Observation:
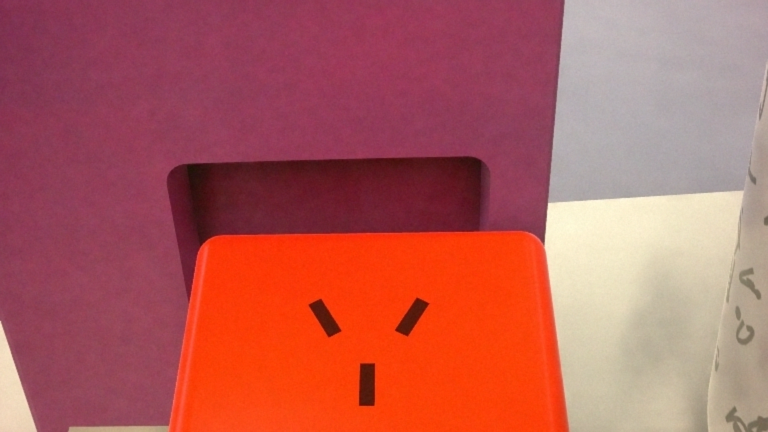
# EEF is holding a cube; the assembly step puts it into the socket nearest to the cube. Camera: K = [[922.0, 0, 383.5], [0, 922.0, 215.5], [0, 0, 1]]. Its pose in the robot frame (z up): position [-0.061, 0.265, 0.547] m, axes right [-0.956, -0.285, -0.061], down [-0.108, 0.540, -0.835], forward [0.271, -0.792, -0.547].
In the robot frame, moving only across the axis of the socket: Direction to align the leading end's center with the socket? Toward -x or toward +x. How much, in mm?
+x, 7.9 mm

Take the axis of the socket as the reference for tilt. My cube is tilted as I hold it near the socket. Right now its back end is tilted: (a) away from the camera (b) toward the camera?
a

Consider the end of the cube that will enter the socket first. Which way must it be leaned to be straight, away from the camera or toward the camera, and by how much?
Away from the camera, 18°

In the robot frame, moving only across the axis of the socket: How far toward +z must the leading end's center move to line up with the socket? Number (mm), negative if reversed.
+0.9

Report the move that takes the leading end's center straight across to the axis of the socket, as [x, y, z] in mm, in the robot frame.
[7.9, 2.4, 0.9]

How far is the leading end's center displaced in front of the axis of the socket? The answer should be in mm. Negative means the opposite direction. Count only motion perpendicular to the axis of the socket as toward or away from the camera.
0.0

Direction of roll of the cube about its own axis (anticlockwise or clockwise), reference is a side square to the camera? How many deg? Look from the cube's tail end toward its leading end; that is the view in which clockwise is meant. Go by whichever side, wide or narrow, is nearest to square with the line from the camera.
Anticlockwise, 2°

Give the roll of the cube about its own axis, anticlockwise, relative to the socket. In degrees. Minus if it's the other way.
0

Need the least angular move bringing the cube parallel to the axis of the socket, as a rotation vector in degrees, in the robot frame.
[17, 5, 2]

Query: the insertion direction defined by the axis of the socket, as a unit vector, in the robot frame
[0.29, -0.96, 0.00]

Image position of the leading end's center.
(376, 316)

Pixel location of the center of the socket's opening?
(336, 288)

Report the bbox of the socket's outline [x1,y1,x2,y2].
[162, 155, 492, 399]

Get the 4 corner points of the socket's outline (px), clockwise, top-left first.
(162, 163), (492, 155), (482, 393), (206, 399)

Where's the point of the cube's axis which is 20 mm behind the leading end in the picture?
(375, 408)

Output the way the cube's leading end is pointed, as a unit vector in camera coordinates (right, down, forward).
[0.01, -0.78, 0.63]

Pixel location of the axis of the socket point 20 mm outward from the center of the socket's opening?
(332, 353)

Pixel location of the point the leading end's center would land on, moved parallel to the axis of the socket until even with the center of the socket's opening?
(376, 289)
